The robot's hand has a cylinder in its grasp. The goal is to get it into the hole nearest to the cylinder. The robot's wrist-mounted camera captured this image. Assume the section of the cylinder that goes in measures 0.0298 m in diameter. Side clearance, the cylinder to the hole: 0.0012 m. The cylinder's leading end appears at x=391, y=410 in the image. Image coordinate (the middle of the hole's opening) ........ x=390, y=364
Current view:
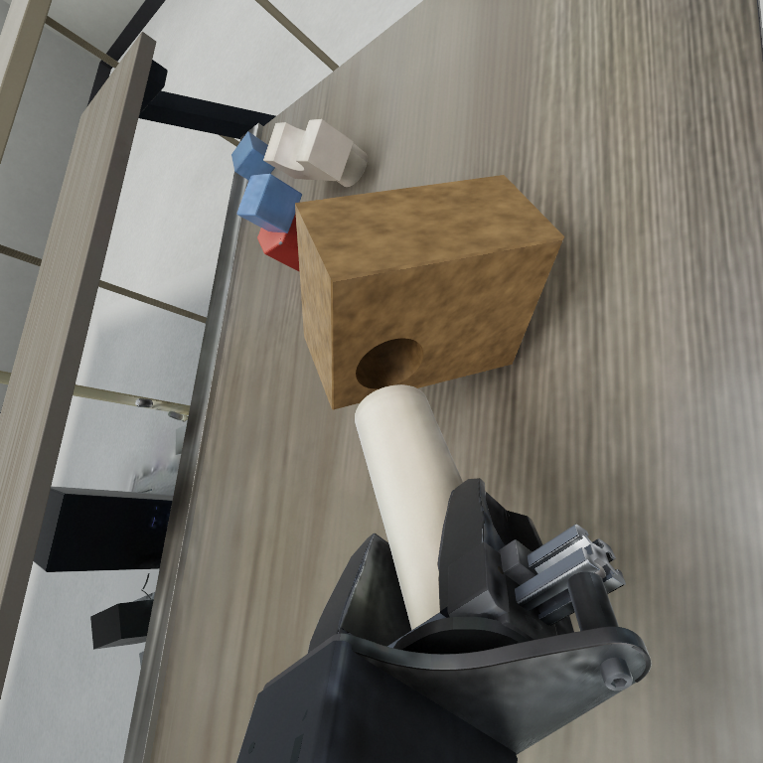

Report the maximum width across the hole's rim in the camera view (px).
72
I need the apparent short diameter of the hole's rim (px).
44
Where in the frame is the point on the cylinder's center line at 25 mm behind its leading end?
x=408, y=461
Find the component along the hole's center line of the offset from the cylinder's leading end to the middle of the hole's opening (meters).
0.028
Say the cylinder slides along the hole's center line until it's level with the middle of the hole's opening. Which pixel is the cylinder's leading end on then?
x=366, y=359
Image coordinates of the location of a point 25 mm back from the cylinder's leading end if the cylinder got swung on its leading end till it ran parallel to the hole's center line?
x=416, y=464
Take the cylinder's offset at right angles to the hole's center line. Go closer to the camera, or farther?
Farther.
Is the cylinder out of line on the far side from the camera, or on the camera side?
On the camera side, 11 mm.
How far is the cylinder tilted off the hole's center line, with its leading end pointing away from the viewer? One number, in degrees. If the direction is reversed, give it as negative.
8.7
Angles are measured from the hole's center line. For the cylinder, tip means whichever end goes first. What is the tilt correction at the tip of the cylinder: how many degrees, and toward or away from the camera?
8.7° toward the camera
